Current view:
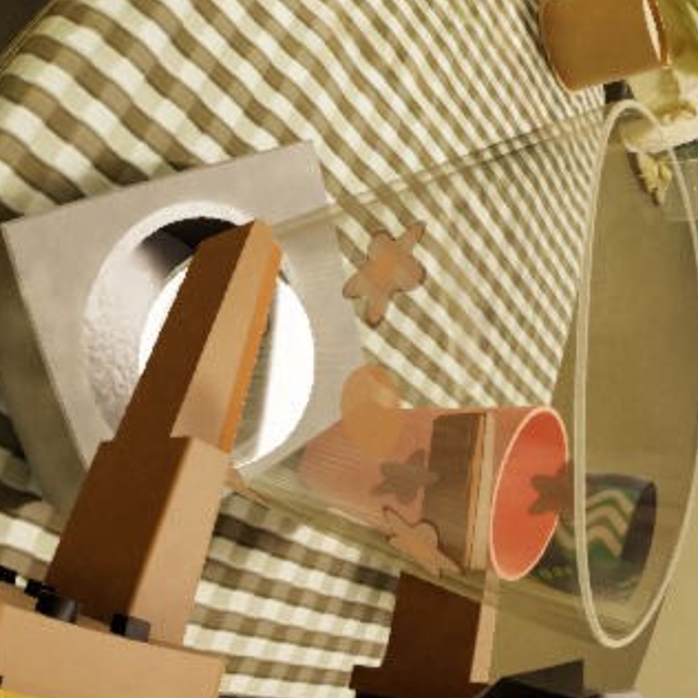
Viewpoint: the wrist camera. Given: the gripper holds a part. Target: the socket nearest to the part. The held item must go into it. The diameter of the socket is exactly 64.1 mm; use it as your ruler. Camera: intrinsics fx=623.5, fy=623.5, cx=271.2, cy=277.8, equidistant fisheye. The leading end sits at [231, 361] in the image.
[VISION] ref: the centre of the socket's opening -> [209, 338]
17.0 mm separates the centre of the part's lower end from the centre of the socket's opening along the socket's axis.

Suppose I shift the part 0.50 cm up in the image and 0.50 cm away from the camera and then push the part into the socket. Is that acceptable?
Not yet. Swing the part's rear end 3° down in the image, pivoting on its leading end. Then make that move, and push it straight in.
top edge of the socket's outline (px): [224, 219]
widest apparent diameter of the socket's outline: 241 px
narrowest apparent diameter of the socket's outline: 198 px
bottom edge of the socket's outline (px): [195, 459]
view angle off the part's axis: 37°
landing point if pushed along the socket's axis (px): [191, 355]
